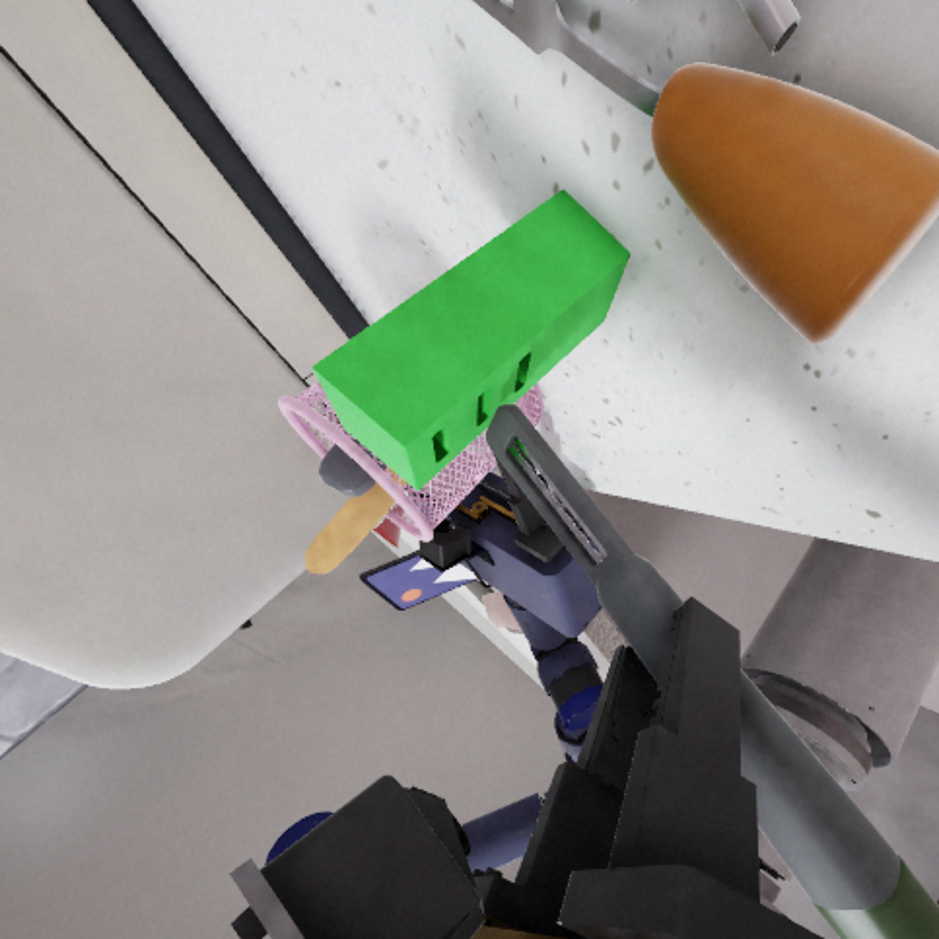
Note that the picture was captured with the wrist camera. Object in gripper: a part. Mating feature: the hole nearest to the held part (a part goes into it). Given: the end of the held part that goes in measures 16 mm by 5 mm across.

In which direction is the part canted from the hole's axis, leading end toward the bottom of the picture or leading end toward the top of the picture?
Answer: up

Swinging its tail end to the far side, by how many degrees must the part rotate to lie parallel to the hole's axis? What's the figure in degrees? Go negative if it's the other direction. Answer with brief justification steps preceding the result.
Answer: If it were straight, the part would be seen about 73° from end-on
It's seen about 61° from end-on
Its tail end leans 73 - 61 = 12° to the near side, so its leading end points to the far side
Final answer: 12

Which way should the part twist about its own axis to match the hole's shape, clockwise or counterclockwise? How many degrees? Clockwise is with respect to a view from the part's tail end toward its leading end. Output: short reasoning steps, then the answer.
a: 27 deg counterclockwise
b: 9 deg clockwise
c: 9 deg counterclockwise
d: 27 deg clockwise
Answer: Across its leading end, its midline runs from [488, 435] to [505, 400]
Matched to the hole, that would run from [497, 432] to [495, 403]
So it's rolled about 27° clockwise
Final answer: a
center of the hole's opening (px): [483, 407]
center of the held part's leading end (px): [496, 418]
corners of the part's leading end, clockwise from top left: [498, 401], [511, 399], [494, 434], [481, 436]
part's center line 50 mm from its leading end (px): [598, 550]
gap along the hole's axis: 4.9 mm
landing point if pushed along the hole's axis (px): [483, 407]
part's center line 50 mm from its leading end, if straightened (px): [622, 530]
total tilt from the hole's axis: 16 deg
